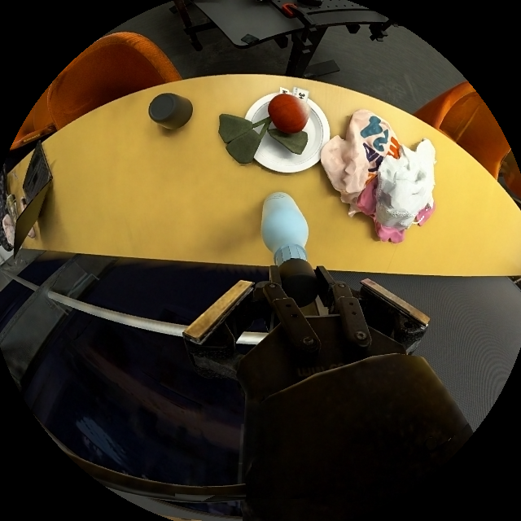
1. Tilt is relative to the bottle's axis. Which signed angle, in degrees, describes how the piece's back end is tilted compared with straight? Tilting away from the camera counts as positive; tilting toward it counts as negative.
-4.3°
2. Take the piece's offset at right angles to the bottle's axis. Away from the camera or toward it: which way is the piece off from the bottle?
away
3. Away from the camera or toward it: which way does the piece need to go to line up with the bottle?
toward
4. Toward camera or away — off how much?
1.8 mm away from the camera.
